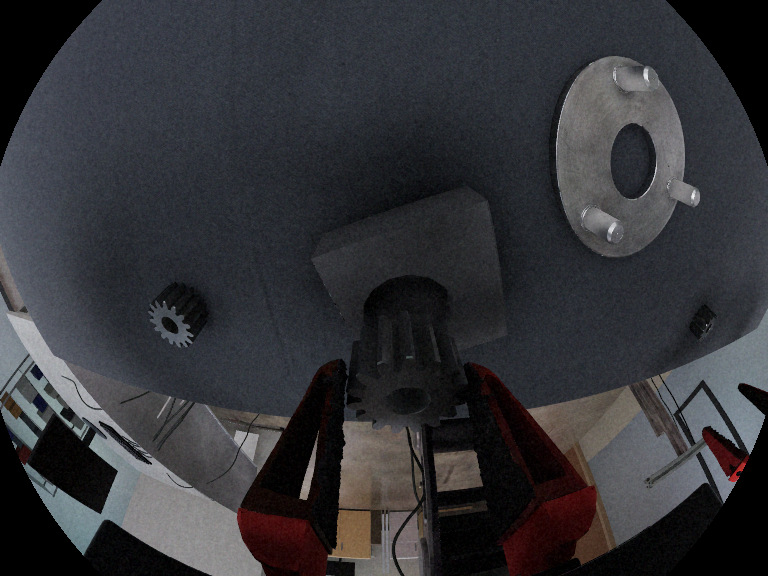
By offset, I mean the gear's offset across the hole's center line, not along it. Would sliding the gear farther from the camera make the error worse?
No
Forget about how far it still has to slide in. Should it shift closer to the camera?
No
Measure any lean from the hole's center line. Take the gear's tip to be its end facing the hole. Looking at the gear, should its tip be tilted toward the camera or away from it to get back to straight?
toward
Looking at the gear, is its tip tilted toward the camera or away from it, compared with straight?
away
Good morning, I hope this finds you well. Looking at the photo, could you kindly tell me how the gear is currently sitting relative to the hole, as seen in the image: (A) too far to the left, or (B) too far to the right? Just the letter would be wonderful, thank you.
A
